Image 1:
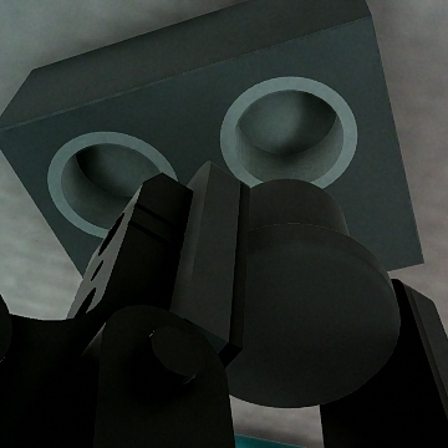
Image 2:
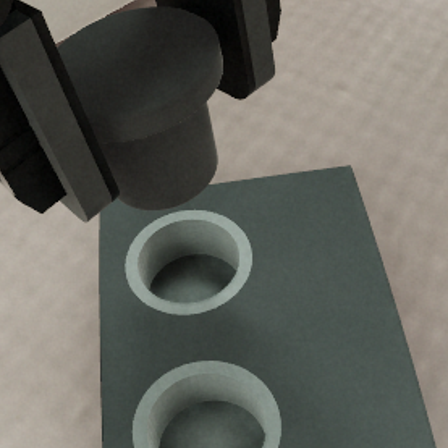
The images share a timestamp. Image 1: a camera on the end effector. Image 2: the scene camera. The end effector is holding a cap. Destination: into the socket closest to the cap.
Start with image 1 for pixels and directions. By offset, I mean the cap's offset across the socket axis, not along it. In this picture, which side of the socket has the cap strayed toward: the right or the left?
It has strayed toward the left.

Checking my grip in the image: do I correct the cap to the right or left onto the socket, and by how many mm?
Right, 2.0 mm

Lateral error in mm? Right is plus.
-2.0 mm

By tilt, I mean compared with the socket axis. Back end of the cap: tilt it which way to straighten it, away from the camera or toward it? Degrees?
Away from the camera, 5°

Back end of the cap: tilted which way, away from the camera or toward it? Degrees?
Toward the camera, 5°

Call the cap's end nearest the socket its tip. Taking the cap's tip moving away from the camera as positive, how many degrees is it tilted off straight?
5°
